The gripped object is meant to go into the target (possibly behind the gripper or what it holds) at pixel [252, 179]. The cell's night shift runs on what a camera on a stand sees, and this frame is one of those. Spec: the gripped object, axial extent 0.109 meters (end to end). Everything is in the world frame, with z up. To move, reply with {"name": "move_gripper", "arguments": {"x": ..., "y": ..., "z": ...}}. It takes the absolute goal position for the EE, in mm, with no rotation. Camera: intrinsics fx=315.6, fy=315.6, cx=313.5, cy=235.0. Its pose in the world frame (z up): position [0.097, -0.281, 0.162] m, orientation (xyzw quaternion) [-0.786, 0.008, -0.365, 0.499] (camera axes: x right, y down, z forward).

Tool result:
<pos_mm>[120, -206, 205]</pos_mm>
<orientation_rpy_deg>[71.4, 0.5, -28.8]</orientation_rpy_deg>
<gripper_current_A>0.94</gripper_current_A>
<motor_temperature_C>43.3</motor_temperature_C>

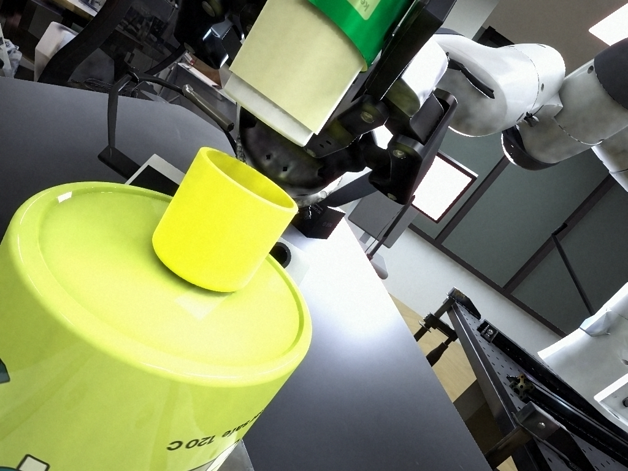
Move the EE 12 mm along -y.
{"name": "move_gripper", "arguments": {"x": 120, "y": -218, "z": 205}}
